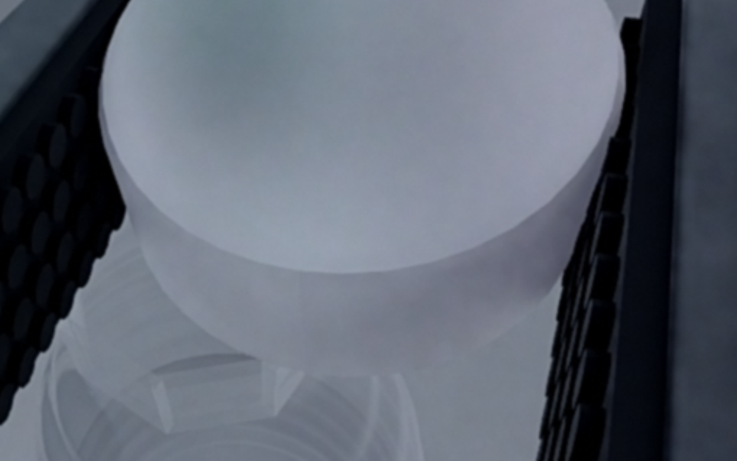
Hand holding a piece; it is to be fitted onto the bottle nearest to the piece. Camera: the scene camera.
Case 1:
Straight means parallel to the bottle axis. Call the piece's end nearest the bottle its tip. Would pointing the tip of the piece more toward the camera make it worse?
Yes
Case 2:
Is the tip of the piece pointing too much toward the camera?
Yes
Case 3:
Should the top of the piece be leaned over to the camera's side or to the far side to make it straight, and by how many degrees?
To the camera's side, 3 degrees.
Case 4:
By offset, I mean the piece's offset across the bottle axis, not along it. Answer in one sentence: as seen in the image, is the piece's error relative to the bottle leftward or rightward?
Its error is rightward.
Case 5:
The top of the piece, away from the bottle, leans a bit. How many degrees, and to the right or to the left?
4° to the left
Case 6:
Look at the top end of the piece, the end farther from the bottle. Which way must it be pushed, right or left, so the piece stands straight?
Right
